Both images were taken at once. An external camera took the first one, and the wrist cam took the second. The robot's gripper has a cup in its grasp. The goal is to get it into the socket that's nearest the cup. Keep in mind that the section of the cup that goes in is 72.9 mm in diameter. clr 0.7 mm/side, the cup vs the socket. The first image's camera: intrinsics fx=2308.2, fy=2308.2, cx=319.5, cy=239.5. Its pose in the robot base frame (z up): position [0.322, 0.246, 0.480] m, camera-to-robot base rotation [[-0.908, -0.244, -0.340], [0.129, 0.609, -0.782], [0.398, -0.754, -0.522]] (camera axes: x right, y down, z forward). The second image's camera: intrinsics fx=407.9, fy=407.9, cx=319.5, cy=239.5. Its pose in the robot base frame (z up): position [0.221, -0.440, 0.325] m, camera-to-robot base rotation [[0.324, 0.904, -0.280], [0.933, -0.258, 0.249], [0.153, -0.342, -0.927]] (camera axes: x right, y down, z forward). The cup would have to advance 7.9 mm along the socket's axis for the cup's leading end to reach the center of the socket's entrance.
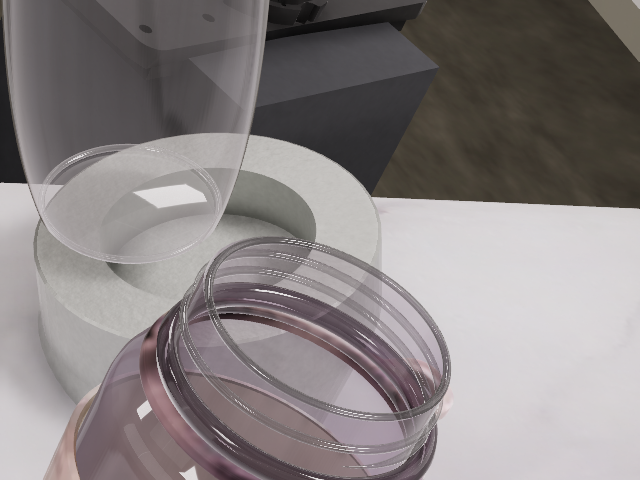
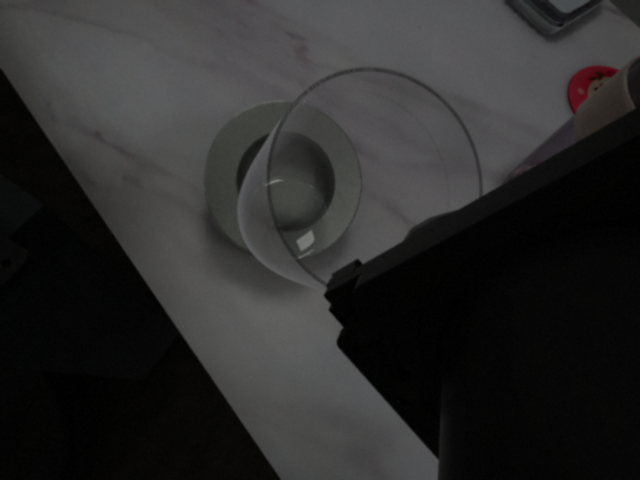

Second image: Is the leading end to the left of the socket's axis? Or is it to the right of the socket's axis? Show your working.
Leading end at [286, 218], socket at [287, 182]
Gap along the axis ≈ 7.9 mm
Pushed straight in, it lands at [284, 218]
Its miss has a component of 2.9 px left
Scale that way ≈ 1.33 px/mm
Offset = 2.9 / 1.33 = 2.2 mm
So: left
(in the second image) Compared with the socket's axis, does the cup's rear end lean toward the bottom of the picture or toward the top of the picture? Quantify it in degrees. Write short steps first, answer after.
Leading end at [286, 218]
50 mm back along its center line: [305, 211]
If it were straight, that would be at [303, 220]
The difference has a component of 8.0 px toward the top of the picture
At about 1.65 px/mm, that's 8.0 / 1.65 = 4.8 mm
Its rear end leans asin(4.8 / 50) = 6° that way, so its leading end points toward the bottom of the picture
So: 6° up
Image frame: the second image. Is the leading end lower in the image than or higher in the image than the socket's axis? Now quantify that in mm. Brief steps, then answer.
Leading end at [286, 218], socket at [287, 182]
Gap along the axis ≈ 7.9 mm
Pushed straight in, it lands at [284, 218]
Its miss has a component of 36.0 px toward the bottom of the picture
Scale that way ≈ 1.35 px/mm
Offset = 36.0 / 1.35 = 26.7 mm
So: 26.7 mm lower
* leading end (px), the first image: [130, 205]
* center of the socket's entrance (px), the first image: [207, 232]
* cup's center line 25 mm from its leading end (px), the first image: [131, 148]
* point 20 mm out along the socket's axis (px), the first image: [204, 185]
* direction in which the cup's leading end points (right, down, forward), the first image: [-0.07, 0.76, 0.64]
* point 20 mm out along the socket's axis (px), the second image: [293, 180]
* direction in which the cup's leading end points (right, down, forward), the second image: [-0.30, 0.03, 0.95]
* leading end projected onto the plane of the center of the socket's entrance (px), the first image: [131, 224]
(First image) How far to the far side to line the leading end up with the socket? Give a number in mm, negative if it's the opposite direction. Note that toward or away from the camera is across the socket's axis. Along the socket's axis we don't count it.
-7.6
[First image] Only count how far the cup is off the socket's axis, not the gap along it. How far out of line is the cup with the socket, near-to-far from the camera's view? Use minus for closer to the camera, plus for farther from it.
+7.6 mm
